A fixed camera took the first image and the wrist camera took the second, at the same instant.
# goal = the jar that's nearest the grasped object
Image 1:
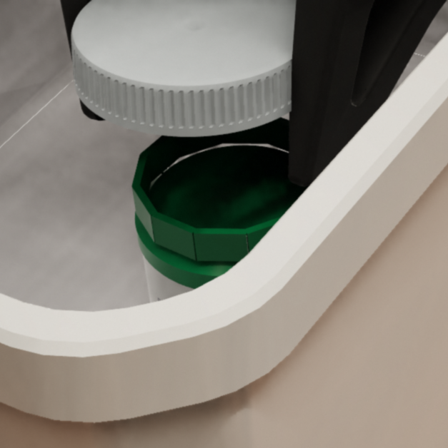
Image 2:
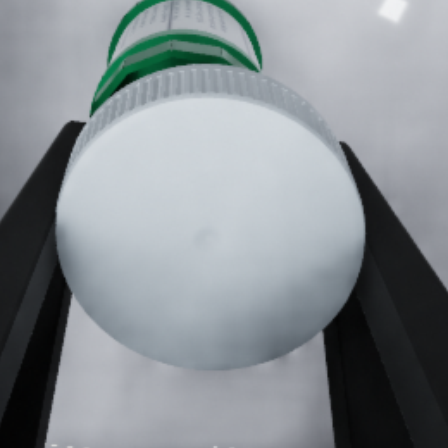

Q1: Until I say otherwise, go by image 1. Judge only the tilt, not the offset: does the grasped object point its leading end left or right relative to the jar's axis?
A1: Left

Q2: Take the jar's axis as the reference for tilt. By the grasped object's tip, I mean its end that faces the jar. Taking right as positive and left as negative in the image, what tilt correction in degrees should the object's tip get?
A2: 4°

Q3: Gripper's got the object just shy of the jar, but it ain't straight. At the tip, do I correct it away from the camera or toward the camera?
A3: Away

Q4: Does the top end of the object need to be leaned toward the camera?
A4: Yes

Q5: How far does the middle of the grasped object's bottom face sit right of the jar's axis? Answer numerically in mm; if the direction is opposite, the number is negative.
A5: -4

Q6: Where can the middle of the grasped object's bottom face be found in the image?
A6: (196, 72)

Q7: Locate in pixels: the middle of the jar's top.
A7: (231, 170)

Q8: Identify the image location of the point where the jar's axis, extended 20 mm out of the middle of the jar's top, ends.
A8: (221, 77)

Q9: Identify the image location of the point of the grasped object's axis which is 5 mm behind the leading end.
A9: (194, 46)

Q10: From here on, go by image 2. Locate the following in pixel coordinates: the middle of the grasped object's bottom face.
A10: (206, 197)

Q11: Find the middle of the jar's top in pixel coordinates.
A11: (182, 145)

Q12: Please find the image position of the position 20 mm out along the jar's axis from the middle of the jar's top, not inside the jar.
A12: (181, 205)

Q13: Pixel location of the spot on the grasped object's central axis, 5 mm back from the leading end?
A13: (207, 220)

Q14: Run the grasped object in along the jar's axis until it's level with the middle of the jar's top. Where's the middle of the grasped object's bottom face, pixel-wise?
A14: (203, 134)

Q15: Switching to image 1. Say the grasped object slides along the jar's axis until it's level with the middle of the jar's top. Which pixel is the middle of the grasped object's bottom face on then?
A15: (207, 172)
